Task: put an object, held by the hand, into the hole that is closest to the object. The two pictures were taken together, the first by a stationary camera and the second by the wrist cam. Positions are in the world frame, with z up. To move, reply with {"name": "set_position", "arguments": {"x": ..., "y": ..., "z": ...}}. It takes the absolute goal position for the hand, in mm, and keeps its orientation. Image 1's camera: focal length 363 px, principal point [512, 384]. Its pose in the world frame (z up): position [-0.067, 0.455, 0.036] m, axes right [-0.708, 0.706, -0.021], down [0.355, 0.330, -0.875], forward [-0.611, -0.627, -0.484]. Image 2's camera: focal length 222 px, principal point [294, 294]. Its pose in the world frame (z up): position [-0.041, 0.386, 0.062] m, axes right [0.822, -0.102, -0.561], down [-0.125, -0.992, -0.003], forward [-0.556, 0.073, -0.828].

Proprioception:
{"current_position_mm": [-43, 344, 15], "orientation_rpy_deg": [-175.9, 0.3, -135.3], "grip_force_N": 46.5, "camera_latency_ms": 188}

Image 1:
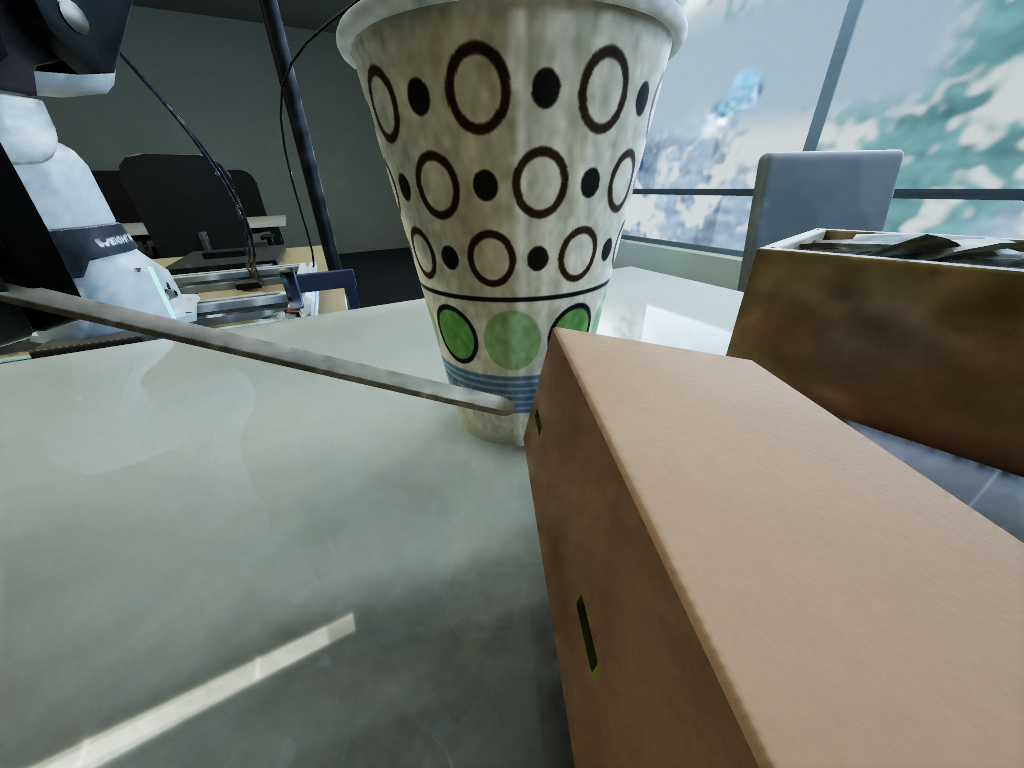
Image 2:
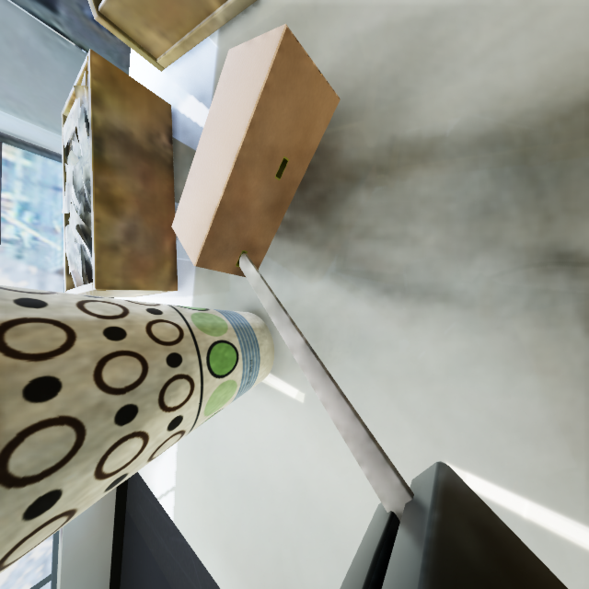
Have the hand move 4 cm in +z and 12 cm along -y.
{"name": "set_position", "arguments": {"x": -43, "y": 224, "z": 55}}
